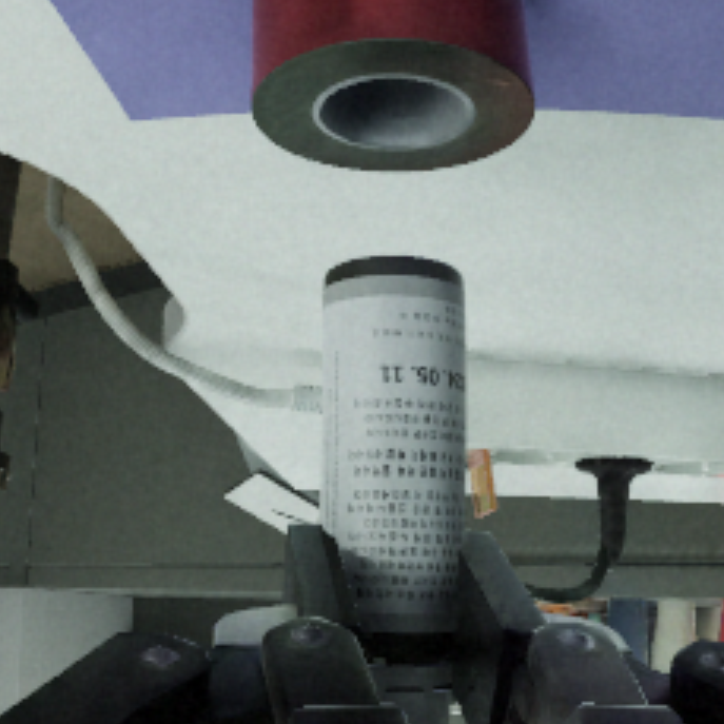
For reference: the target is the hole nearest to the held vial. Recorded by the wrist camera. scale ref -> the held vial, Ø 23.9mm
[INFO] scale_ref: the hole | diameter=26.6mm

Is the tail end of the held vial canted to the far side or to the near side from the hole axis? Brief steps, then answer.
If it were straight, the held vial would be seen about 70° from end-on
It's seen about 74° from end-on
Its tail end leans 74 - 70 = 4° to the far side, so its leading end points to the near side
Answer: far side

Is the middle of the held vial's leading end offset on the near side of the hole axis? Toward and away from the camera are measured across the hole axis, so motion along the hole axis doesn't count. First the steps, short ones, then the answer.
Leading end at [393, 272], hole at [394, 115]
Gap along the axis ≈ 32.7 mm
Pushed straight in, it lands at [391, 102]
Its miss has a component of 12.6 px to the near side
Scale that way ≈ 2.61 px/mm
Offset = 12.6 / 2.61 = 4.8 mm
Answer: yes
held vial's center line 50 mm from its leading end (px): [391, 572]
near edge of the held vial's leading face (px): [393, 252]
